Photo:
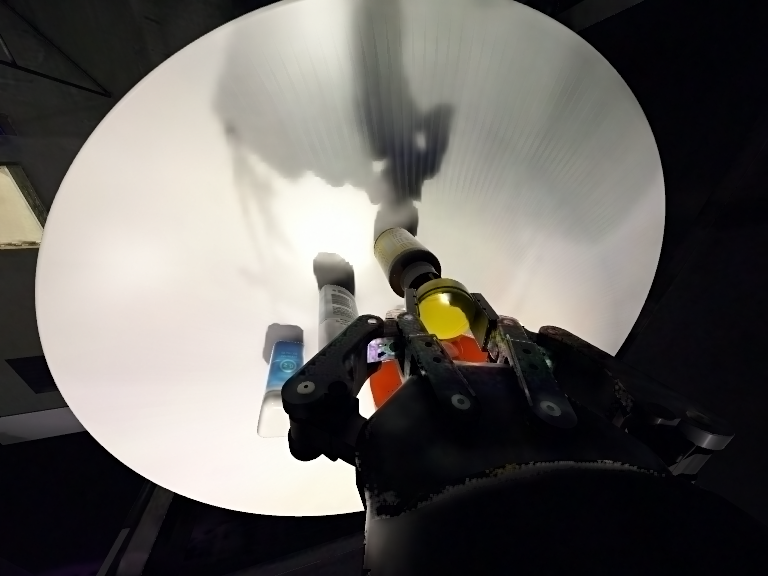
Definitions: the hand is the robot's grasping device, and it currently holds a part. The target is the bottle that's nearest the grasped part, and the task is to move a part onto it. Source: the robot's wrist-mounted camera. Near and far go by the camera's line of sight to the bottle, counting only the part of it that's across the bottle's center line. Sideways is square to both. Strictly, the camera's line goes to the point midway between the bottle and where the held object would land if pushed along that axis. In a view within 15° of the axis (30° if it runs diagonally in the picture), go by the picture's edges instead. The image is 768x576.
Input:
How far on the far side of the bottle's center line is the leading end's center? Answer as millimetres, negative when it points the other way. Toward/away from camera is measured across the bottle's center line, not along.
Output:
-8.1
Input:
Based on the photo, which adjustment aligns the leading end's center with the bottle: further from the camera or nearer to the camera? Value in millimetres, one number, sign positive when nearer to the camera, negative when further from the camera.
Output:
-8.1
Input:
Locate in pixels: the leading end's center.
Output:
[440, 303]
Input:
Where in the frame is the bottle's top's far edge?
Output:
[435, 300]
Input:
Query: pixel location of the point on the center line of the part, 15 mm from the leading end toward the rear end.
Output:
[444, 317]
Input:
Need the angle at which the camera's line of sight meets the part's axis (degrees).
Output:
36°
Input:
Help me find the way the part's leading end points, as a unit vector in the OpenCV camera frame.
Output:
[0.04, -0.51, 0.86]
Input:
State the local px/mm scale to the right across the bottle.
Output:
1.2
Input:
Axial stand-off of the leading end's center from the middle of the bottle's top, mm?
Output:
34.2 mm
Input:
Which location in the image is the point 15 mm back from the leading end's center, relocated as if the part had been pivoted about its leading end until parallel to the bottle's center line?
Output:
[450, 316]
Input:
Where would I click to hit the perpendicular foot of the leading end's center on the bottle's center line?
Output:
[444, 312]
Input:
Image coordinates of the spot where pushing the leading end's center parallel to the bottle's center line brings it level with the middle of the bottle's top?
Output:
[423, 281]
